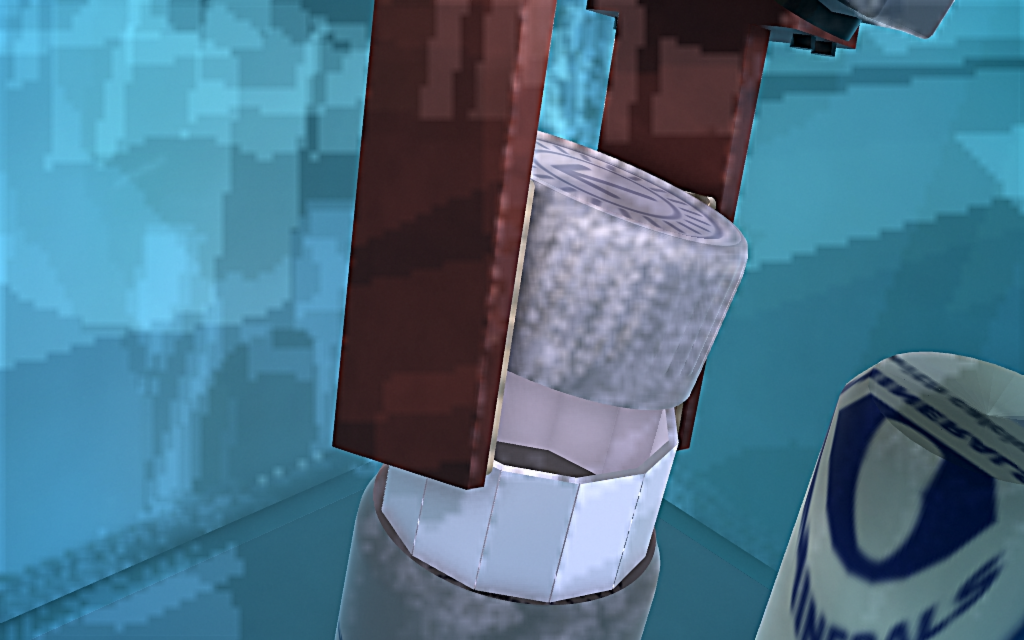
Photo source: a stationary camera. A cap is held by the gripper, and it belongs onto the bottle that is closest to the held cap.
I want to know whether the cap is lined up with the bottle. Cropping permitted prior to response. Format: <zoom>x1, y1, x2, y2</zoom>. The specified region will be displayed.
<zoom>230, 90, 770, 630</zoom>
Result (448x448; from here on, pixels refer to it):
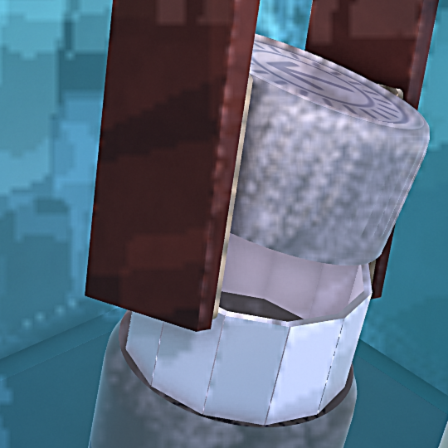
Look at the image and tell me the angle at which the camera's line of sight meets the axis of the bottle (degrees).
59
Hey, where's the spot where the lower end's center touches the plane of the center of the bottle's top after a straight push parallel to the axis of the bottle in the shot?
(250, 233)
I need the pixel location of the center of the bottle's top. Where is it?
(258, 256)
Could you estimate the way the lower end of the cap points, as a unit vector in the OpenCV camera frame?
[-0.37, 0.89, 0.28]
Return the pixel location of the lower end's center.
(258, 200)
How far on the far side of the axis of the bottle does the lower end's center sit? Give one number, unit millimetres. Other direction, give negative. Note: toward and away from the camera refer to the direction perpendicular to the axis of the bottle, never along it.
7.1
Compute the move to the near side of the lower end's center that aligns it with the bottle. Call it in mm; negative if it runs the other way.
7.1
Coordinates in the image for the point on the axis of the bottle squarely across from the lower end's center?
(266, 222)
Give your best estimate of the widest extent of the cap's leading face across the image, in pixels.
266
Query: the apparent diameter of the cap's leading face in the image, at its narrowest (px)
76
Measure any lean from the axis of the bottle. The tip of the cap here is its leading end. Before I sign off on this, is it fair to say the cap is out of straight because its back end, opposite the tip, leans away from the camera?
Yes
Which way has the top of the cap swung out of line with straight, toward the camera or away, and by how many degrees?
Away from the camera, 12°
